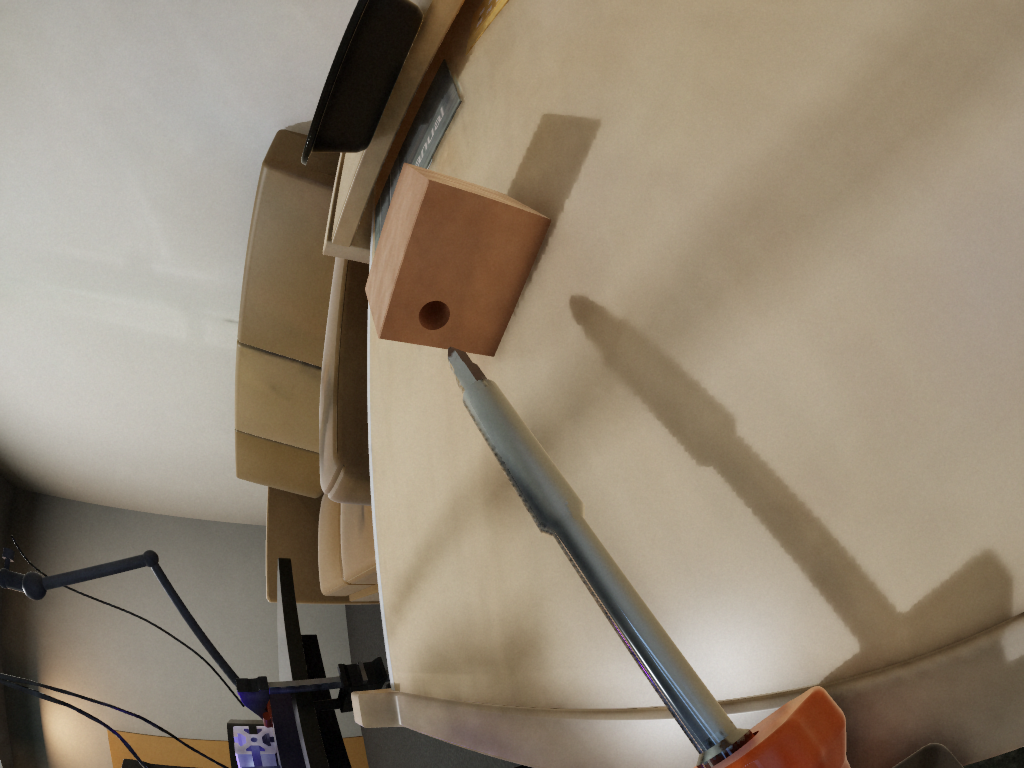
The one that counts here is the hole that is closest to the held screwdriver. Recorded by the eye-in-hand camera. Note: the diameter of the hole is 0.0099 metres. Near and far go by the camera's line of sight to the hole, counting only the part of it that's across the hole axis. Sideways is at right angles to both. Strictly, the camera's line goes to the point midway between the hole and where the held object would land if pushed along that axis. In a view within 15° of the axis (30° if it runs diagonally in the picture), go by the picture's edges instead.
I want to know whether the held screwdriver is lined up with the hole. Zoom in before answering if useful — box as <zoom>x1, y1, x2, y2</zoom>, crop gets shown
<zoom>360, 230, 550, 420</zoom>
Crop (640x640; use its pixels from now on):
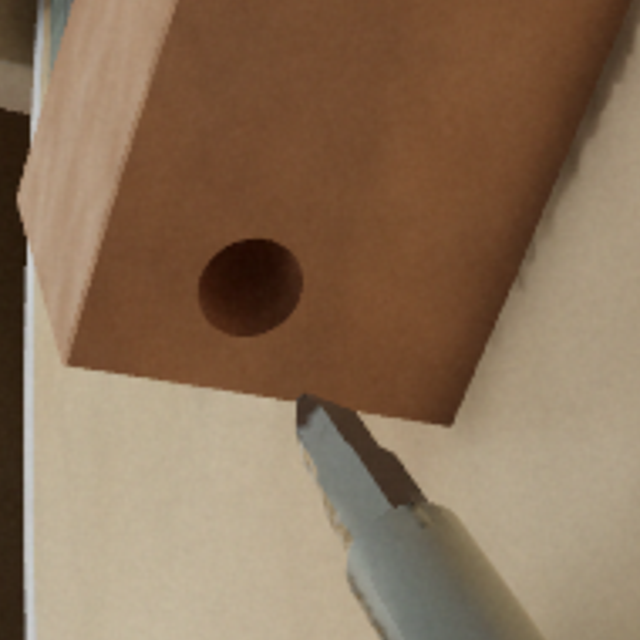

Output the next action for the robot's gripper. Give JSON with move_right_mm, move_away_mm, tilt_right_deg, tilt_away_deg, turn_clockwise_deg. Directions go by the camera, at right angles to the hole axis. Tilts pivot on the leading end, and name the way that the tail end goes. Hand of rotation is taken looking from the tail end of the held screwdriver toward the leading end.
{"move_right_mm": 0.5, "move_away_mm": 1.6, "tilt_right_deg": -2, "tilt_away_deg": -1, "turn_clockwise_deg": 0}

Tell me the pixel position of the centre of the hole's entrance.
(250, 288)

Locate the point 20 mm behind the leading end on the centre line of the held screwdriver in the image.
(395, 539)

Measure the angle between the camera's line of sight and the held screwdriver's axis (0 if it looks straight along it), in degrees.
34.4°

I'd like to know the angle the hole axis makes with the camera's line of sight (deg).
29.1°

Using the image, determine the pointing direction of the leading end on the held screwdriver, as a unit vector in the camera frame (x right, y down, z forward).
[-0.41, -0.53, 0.74]

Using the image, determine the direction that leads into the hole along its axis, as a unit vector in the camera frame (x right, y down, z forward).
[-0.37, -0.55, 0.75]

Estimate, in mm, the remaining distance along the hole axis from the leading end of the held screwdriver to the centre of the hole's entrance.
22.7 mm

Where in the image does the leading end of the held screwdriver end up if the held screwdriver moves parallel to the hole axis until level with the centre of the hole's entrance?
(238, 277)

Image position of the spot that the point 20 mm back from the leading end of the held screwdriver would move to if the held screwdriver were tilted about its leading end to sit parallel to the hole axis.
(384, 543)
